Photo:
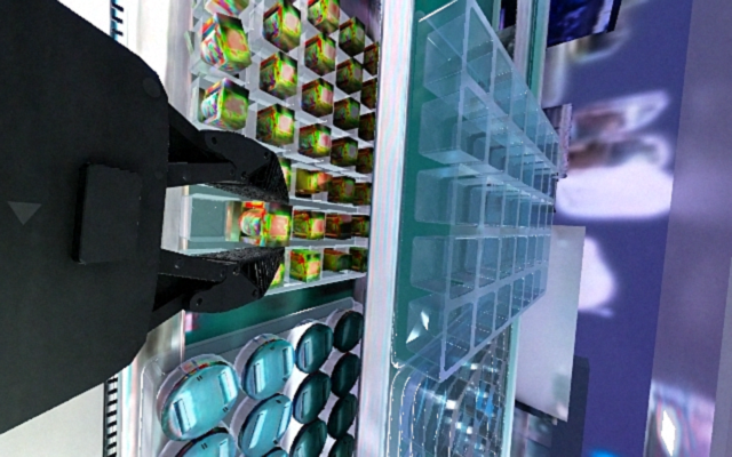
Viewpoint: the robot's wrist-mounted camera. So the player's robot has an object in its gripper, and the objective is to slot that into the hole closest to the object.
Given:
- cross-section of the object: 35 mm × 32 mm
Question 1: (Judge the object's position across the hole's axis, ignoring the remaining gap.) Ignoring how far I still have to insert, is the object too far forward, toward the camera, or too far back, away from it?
It's too far back.
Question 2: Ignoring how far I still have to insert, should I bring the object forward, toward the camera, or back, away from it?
I should bring it forward.
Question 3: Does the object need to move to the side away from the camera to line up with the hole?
No
